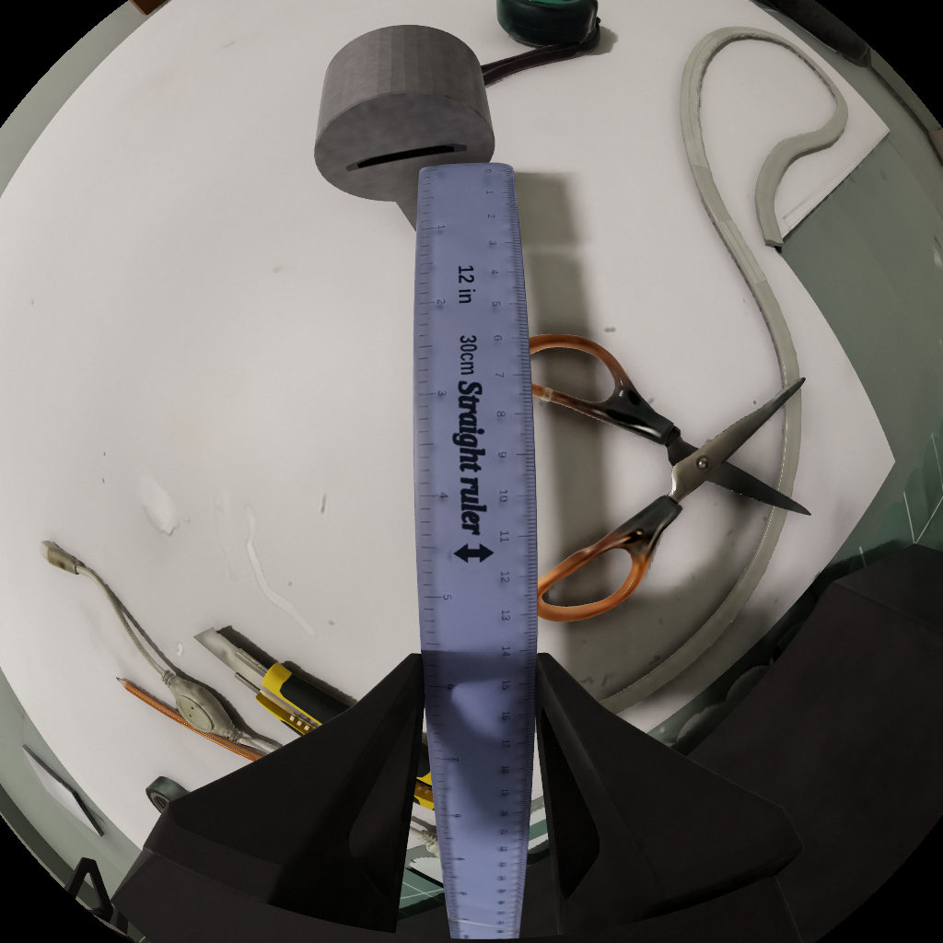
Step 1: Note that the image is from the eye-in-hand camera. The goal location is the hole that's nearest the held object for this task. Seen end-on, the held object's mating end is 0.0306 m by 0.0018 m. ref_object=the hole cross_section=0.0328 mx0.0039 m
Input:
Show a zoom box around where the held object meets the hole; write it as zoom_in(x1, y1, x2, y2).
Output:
zoom_in(280, 130, 660, 510)
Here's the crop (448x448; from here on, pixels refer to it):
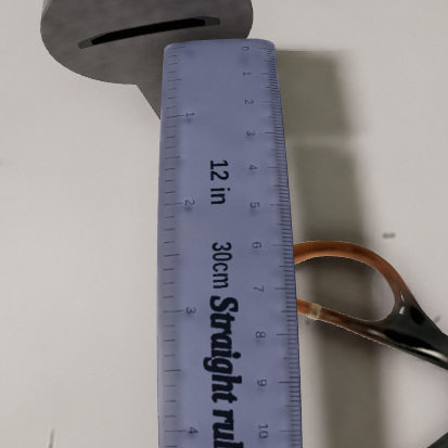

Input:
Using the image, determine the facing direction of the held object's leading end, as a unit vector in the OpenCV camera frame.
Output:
[-0.03, -1.00, 0.04]

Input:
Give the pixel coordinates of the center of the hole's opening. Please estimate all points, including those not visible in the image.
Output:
(147, 29)

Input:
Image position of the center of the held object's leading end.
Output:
(218, 40)

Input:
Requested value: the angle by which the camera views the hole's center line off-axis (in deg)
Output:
48

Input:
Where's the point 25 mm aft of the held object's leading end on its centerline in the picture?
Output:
(220, 104)

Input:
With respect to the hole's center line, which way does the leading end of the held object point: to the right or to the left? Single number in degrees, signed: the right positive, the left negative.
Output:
4

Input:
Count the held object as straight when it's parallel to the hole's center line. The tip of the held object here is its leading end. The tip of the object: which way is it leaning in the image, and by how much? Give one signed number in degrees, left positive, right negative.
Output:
-4°

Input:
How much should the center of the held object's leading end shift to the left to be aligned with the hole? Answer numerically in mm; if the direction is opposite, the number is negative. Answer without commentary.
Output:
19.6

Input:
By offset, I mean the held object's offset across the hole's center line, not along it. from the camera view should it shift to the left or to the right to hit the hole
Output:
to the left

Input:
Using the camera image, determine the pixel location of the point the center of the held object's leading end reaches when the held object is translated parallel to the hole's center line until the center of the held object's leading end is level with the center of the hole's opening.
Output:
(217, 27)

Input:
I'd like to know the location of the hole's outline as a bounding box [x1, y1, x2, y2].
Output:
[92, 18, 205, 43]

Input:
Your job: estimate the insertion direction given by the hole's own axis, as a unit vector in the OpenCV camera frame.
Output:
[-0.09, -0.99, -0.07]

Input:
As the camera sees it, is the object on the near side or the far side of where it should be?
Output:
the far side

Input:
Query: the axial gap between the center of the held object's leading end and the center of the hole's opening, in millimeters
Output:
5.4

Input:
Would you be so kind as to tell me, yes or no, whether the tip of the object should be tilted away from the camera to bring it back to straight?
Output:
No
